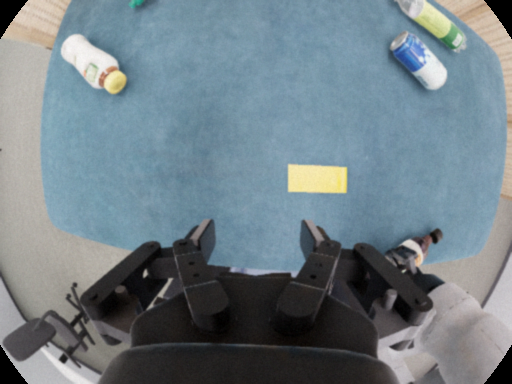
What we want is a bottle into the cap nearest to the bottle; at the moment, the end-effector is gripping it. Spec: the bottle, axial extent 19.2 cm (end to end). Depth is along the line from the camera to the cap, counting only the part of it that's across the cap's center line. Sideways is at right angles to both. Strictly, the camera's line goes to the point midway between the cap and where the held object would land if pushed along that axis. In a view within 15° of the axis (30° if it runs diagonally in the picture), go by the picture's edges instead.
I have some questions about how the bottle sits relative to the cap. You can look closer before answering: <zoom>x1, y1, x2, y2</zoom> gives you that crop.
<zoom>380, 170, 480, 270</zoom>
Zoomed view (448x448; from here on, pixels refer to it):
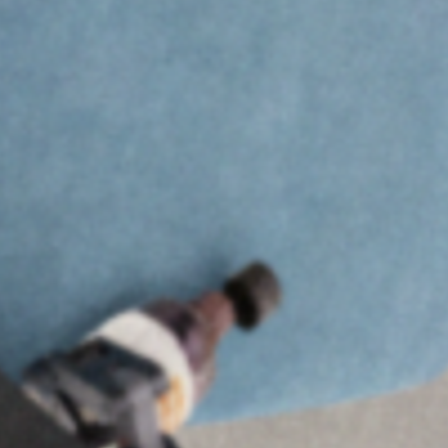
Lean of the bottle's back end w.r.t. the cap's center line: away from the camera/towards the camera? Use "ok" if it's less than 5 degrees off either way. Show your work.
If it were straight, the bottle would be seen about 59° from end-on
It's seen about 51° from end-on
Its back end leans 59 - 51 = 8° towards the camera, so its leading end points away from the camera
So: towards
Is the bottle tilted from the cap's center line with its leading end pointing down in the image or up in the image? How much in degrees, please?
up, 5 degrees
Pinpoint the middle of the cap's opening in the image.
(240, 304)
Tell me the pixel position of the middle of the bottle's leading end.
(216, 309)
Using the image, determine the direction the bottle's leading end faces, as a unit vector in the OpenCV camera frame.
[0.91, -0.41, 0.06]
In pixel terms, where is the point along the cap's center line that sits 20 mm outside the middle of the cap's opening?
(214, 324)
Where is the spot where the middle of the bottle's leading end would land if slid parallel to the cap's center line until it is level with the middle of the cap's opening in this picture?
(232, 297)
